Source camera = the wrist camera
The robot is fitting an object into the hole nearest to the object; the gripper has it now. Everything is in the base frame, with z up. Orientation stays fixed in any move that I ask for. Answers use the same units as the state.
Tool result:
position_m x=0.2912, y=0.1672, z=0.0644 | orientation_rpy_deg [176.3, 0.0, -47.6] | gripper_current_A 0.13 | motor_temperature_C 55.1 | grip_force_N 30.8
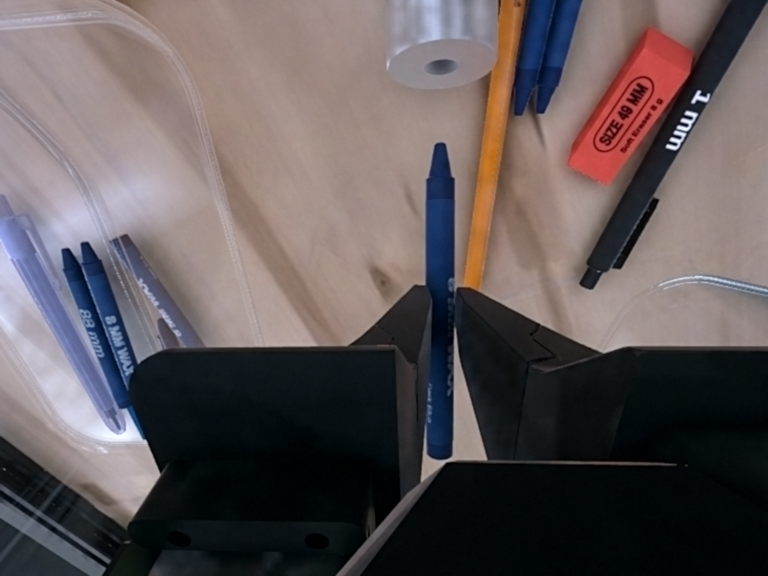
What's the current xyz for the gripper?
x=0.2912, y=0.1672, z=0.0644
